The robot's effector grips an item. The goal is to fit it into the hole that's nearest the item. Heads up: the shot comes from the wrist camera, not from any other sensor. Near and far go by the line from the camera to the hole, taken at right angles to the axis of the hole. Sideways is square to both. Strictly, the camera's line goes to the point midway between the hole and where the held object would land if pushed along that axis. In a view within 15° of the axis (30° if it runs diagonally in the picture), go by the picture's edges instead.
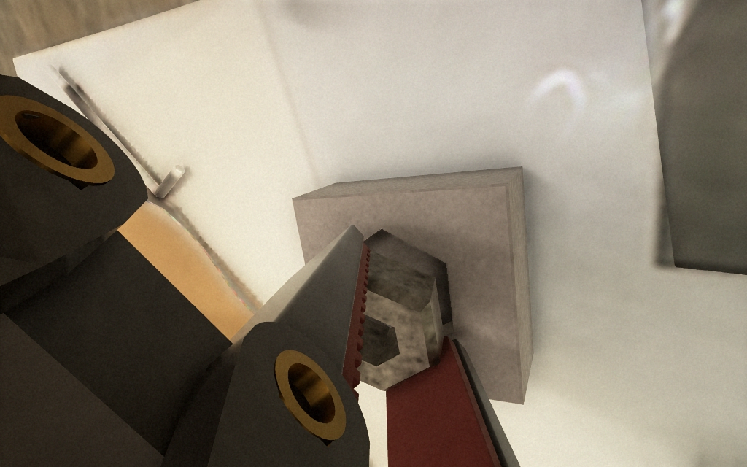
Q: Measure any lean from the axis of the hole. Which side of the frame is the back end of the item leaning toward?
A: Right
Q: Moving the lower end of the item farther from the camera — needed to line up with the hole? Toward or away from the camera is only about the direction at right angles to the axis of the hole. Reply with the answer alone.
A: Yes
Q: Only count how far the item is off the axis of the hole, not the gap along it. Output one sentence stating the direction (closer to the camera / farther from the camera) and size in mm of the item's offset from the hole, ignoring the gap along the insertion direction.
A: The item is 2 mm closer to the camera.
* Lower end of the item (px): [384, 305]
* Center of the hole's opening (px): [390, 294]
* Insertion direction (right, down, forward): [0.43, -0.29, 0.85]
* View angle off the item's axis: 35°
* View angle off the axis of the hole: 35°
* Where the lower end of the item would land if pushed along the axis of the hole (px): [395, 293]
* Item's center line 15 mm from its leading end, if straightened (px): [358, 332]
